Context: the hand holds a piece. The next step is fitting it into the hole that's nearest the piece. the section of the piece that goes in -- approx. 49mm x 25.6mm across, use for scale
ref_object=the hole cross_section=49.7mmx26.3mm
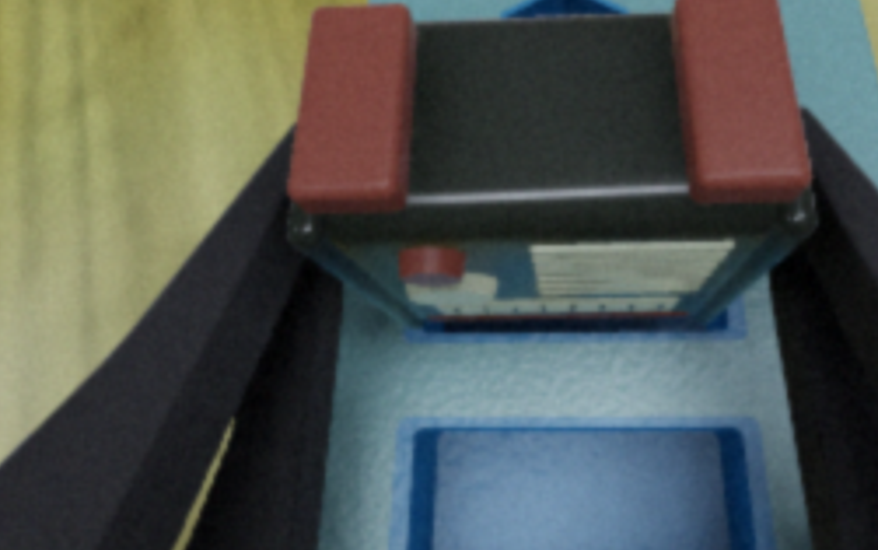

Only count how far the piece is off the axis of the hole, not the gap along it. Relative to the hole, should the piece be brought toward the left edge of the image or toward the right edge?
It should be brought toward the right edge.
